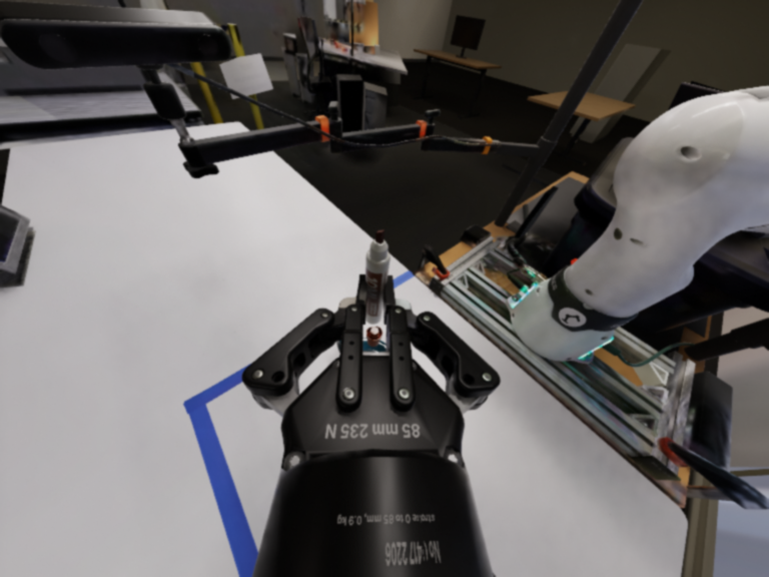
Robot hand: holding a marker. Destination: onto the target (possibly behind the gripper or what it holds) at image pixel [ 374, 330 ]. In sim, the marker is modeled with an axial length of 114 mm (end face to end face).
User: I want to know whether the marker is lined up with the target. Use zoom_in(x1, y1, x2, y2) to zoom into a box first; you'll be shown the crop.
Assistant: zoom_in(310, 280, 420, 390)
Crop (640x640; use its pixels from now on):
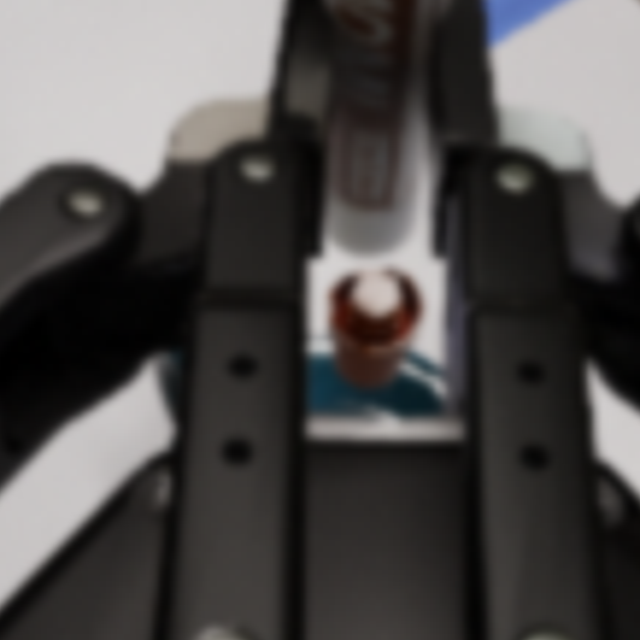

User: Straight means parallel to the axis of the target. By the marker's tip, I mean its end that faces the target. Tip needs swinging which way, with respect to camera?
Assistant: Toward the camera.

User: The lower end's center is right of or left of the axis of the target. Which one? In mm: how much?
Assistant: 3.5 mm left

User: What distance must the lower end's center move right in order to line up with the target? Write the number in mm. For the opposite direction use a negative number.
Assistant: 3.5

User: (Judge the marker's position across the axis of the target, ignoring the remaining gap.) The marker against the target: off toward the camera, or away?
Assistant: away

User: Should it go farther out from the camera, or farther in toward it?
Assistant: Farther in toward the camera, 2.0 mm.

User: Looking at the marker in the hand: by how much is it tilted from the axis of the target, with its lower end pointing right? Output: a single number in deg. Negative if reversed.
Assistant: 1

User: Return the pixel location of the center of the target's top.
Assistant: (377, 293)

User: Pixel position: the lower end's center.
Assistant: (368, 212)

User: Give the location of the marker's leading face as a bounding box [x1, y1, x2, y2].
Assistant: [317, 167, 418, 258]

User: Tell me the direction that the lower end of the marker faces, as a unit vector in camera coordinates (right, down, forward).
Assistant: [-0.08, 0.57, 0.82]

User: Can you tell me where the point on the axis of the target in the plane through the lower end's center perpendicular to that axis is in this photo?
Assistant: (387, 224)

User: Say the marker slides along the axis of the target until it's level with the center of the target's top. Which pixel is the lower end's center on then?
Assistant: (360, 282)

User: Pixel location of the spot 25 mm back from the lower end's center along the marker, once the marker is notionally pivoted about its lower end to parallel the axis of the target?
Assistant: (377, 131)
